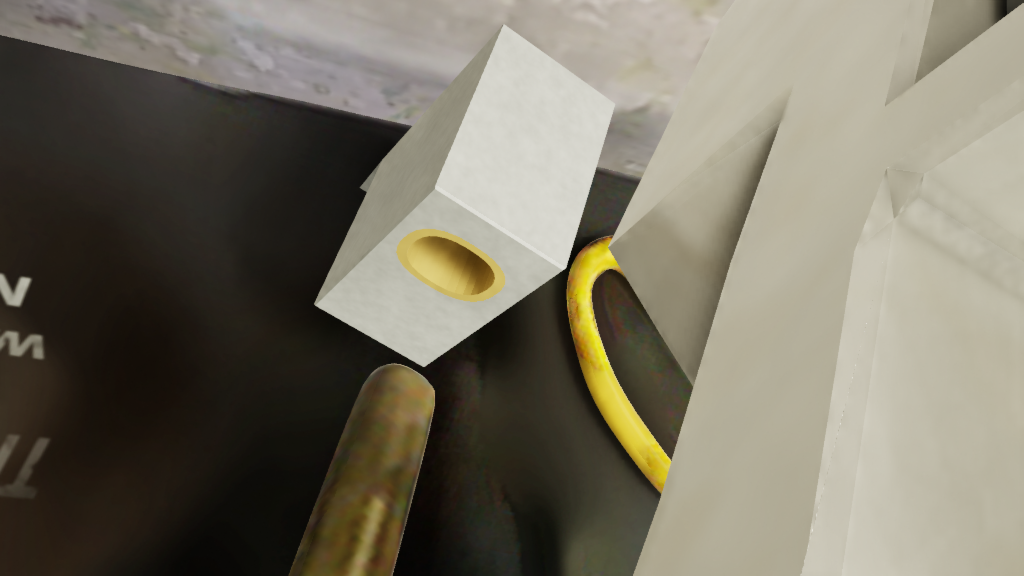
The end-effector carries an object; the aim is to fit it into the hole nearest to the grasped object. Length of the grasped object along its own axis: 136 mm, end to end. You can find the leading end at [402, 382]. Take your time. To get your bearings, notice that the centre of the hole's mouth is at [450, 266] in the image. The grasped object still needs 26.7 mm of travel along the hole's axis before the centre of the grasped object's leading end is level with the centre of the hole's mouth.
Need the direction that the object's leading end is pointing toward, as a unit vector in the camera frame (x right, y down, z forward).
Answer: [0.15, -0.64, 0.75]

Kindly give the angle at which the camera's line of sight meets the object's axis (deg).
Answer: 48 degrees

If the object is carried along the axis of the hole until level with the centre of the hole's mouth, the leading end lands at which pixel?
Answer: [450, 260]

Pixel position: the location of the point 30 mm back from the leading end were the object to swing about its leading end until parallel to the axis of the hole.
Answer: [338, 549]

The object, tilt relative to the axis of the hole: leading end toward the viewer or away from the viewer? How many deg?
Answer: away, 14 degrees

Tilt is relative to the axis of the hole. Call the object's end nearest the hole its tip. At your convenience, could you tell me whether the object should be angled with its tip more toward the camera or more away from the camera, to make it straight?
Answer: Toward

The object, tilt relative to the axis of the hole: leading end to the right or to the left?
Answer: left

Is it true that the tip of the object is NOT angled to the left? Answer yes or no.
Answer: no

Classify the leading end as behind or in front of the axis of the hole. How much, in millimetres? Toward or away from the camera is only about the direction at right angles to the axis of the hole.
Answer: in front, 2 mm

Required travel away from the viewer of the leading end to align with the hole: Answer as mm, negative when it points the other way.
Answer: +2
